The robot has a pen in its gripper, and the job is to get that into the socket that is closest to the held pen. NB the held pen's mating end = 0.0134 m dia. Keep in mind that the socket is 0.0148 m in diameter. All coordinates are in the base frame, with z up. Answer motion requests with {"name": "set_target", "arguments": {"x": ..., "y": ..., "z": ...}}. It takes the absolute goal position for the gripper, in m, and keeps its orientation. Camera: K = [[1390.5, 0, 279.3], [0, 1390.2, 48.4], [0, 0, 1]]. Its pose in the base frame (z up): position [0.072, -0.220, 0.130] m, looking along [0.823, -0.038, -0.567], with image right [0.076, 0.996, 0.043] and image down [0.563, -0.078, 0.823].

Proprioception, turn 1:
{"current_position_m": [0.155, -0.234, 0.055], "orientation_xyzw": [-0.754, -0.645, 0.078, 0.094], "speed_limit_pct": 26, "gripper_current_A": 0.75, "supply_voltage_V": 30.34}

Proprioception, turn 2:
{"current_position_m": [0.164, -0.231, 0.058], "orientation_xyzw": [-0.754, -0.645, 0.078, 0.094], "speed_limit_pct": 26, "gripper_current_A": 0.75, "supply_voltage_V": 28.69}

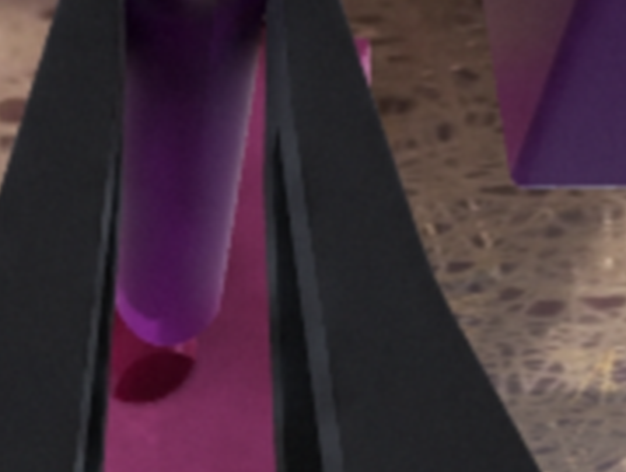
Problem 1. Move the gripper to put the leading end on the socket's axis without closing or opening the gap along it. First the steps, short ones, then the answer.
Now at [0.164, -0.231, 0.058]
Move by [0.000, -0.005, 0.001]
x: 0.164 + 0.000 = 0.164
y: -0.231 - 0.005 = -0.236
z: 0.058 + 0.001 = 0.059
Answer: {"name": "set_target", "arguments": {"x": 0.164, "y": -0.236, "z": 0.059}}

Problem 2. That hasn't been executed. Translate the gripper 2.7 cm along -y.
{"name": "set_target", "arguments": {"x": 0.164, "y": -0.258, "z": 0.058}}

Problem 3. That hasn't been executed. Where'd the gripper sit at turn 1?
[0.155, -0.234, 0.055]
